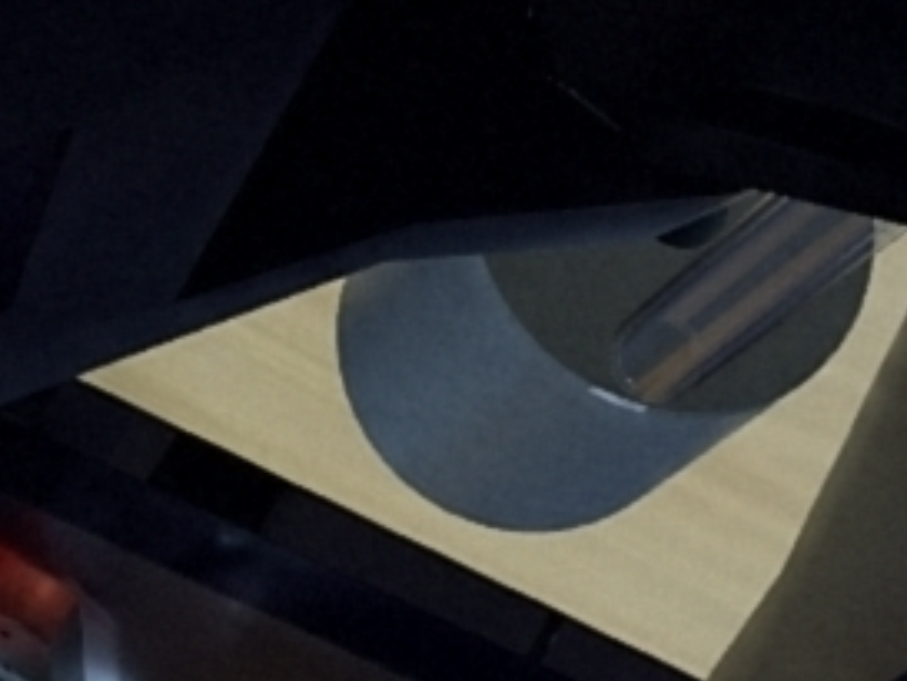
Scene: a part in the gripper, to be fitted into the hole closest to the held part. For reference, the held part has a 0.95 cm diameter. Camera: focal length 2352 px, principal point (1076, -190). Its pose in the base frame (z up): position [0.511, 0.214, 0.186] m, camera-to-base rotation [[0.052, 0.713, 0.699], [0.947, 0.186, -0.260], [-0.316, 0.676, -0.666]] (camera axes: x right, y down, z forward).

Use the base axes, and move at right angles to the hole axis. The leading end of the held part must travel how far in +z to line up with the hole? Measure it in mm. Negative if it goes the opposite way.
-17.6
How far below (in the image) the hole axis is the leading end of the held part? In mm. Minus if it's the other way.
18.2
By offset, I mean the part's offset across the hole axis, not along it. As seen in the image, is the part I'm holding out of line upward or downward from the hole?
downward
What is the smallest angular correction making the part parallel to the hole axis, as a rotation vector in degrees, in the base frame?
[-3, -5, -2]
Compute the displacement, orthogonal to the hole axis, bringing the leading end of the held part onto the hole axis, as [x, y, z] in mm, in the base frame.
[-2.9, -4.0, -17.6]
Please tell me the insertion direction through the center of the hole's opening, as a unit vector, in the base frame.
[0.82, -0.58, 0.00]
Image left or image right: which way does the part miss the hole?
Image left
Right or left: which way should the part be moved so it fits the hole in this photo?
right
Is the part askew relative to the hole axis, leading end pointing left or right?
Right
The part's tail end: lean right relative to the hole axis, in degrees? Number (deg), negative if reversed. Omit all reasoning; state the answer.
-4.2
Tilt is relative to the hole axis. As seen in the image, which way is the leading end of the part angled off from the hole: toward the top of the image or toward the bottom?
top
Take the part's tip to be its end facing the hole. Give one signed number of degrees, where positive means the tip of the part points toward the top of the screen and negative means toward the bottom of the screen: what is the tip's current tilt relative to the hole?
4.7
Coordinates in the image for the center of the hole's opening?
(680, 199)
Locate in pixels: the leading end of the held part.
(655, 356)
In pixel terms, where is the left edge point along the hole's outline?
(632, 188)
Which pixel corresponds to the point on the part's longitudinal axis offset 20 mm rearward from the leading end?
(719, 305)
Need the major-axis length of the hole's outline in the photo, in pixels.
103
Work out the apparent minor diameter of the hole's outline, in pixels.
90
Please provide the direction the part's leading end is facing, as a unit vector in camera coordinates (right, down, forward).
[-0.44, 0.42, 0.79]
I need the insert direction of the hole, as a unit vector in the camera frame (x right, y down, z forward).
[-0.51, 0.47, 0.72]
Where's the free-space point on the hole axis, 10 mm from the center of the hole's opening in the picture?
(718, 164)
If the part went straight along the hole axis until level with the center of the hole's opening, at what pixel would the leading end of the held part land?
(646, 363)
